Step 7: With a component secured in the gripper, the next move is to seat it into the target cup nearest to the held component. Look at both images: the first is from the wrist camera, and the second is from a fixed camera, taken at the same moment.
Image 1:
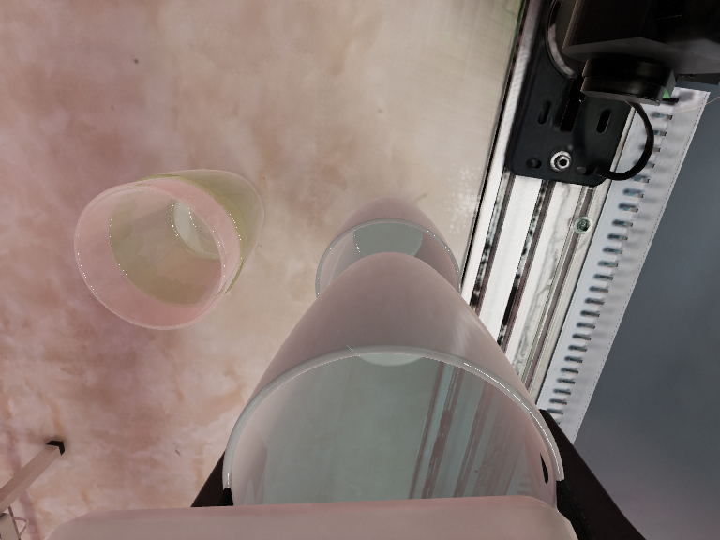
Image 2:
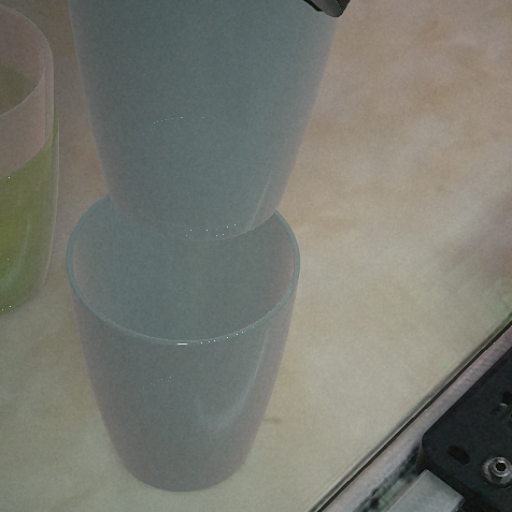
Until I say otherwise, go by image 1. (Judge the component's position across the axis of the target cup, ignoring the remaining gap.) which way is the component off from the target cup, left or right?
right
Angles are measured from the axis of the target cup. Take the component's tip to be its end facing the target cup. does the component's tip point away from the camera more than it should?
yes
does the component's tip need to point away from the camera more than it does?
no
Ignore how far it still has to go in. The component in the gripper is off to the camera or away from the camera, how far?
To the camera, 3.9 mm.
